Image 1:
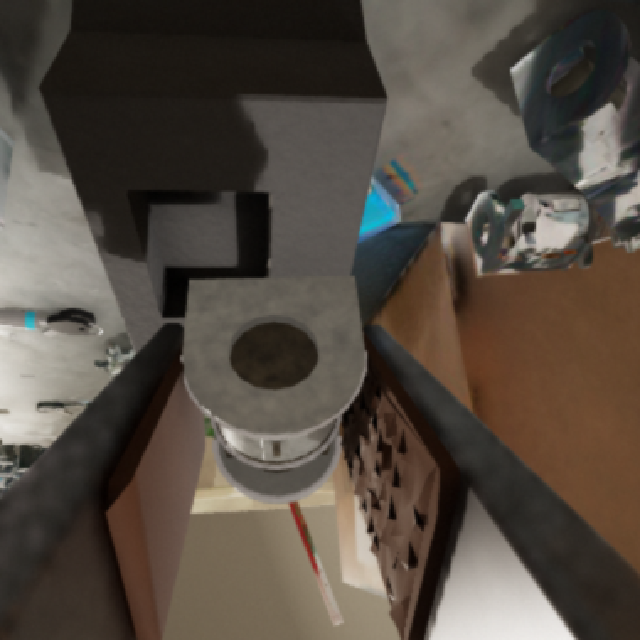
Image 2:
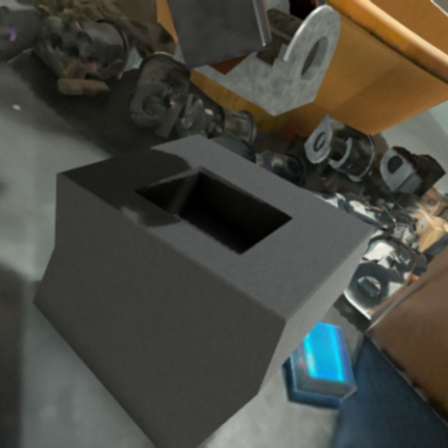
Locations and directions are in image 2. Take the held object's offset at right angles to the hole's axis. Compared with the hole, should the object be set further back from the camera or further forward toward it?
Further forward
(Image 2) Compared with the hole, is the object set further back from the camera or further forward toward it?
Further back
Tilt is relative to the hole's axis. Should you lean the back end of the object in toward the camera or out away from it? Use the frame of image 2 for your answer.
away
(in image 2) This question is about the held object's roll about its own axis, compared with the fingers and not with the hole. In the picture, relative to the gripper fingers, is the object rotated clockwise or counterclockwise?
It's rotated counterclockwise.
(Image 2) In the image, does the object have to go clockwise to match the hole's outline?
Yes.
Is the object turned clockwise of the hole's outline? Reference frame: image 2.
No.
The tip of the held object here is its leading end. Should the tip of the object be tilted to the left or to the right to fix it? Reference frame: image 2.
The tip should be tilted to the right.
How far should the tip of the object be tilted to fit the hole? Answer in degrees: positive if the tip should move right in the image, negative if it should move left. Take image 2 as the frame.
+4°
